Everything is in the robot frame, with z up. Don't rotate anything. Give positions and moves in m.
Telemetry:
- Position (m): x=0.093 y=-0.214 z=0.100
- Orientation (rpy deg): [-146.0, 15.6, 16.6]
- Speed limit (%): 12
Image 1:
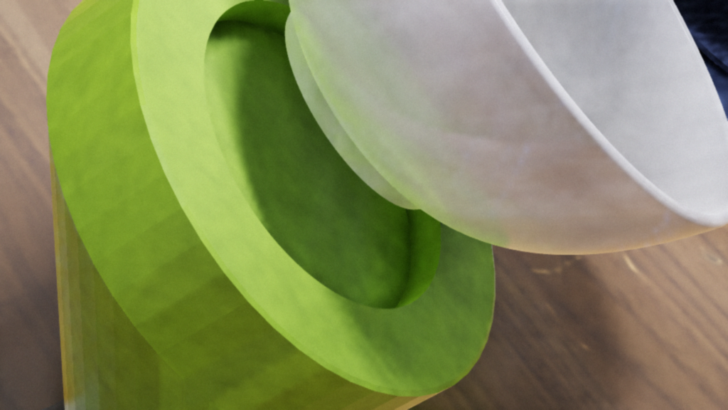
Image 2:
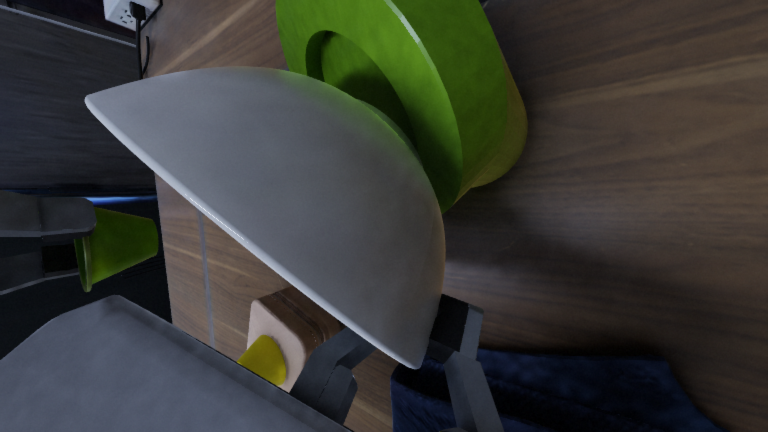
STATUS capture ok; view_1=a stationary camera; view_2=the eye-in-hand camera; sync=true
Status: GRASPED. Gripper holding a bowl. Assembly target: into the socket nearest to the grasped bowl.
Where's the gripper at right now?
x=0.093 y=-0.214 z=0.100
